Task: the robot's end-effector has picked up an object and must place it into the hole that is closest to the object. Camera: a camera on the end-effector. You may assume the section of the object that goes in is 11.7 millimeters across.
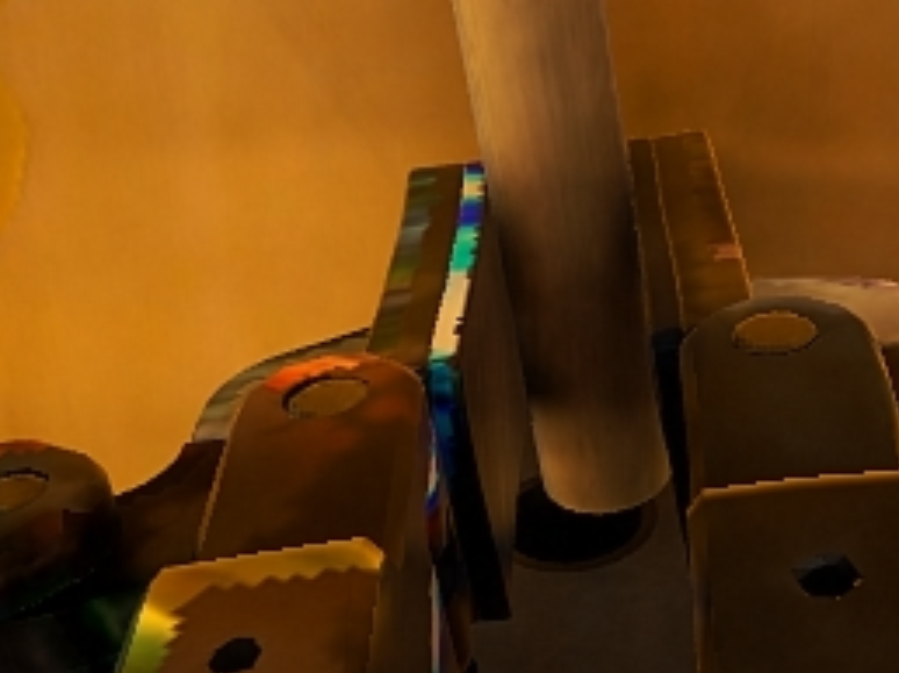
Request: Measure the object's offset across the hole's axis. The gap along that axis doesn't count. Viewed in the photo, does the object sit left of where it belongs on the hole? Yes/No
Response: No
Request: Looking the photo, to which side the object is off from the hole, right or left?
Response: Right
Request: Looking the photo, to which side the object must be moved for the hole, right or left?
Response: Left
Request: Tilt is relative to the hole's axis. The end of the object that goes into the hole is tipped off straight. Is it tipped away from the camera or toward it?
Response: toward
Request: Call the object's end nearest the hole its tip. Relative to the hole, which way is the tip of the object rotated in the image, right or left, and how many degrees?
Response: Right, 3 degrees
